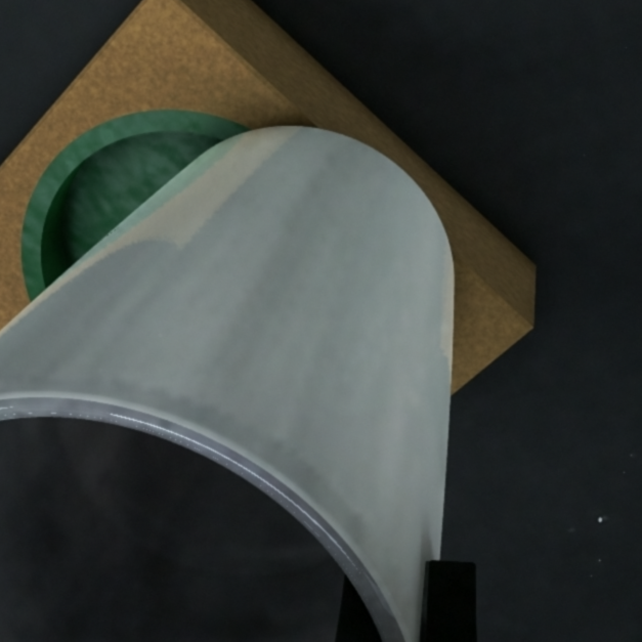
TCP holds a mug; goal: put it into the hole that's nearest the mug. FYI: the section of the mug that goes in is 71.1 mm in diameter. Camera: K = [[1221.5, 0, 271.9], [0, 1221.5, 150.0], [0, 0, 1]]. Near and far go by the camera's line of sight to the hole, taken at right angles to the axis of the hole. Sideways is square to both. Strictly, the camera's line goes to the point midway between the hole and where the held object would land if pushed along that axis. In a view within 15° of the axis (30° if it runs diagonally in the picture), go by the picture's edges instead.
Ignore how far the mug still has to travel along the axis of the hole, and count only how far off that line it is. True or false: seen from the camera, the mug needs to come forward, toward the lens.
False
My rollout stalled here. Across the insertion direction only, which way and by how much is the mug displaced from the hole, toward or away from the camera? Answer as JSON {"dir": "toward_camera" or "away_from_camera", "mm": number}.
{"dir": "toward_camera", "mm": 17.9}
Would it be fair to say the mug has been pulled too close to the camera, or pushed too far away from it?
pulled
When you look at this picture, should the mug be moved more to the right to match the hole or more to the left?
left
